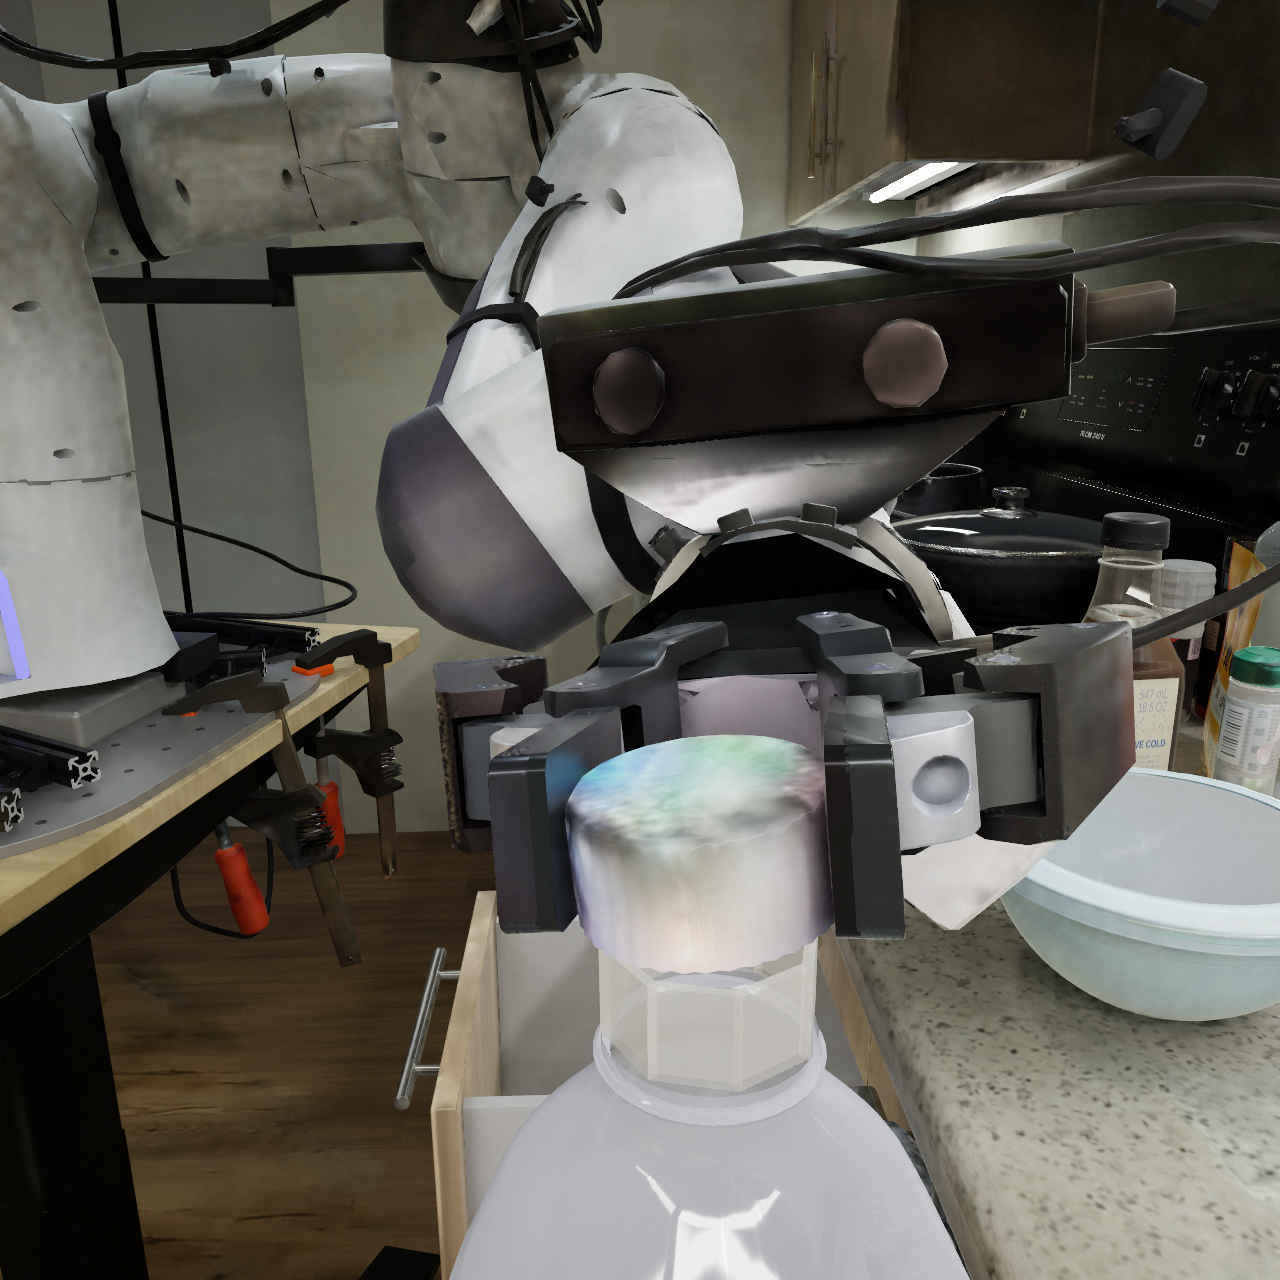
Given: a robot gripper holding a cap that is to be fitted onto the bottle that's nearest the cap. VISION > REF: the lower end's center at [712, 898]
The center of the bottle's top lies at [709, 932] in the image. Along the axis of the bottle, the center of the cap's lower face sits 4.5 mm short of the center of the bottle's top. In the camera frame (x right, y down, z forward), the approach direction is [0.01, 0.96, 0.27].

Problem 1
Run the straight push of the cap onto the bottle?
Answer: Not yet. Swing the cap's top 7° right, pivoting on its lower end. Then slide it straight on.
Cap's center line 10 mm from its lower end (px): [703, 826]
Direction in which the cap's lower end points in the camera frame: [0.13, 0.96, 0.26]
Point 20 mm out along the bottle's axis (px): [711, 785]
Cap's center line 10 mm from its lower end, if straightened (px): [713, 825]
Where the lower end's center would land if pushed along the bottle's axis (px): [712, 930]
